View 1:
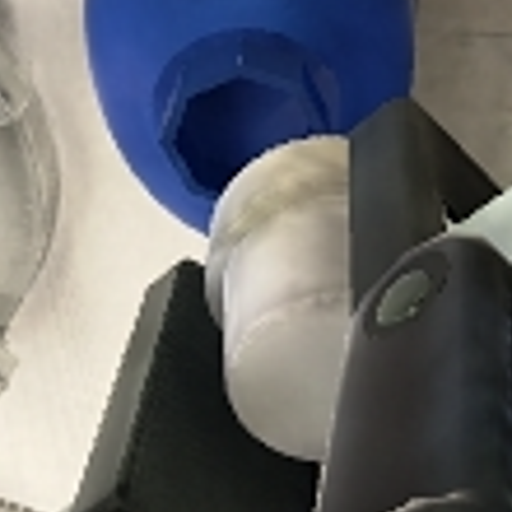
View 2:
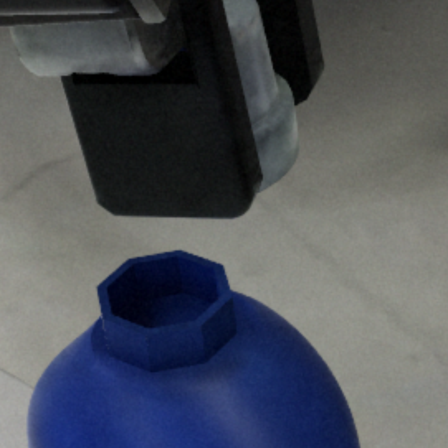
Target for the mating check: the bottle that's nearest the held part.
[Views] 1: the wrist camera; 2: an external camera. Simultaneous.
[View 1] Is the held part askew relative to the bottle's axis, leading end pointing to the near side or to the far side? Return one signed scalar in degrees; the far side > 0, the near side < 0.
1
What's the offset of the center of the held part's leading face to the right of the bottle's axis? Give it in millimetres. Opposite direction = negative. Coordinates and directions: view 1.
9.4
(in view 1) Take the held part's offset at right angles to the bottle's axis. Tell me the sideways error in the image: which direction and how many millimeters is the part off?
Right, 9.4 mm
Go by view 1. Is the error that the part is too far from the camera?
Yes
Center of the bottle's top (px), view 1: (244, 141)
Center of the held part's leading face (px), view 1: (330, 240)
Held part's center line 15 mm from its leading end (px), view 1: (333, 328)
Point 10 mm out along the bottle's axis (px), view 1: (241, 185)
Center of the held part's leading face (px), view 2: (209, 159)
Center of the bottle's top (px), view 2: (163, 290)
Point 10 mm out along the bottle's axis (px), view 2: (153, 234)
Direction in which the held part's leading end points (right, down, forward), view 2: [0.21, 0.84, 0.51]
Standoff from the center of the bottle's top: 19.1 mm
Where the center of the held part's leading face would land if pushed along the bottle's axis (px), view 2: (225, 269)
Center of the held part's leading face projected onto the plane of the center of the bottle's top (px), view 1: (325, 149)
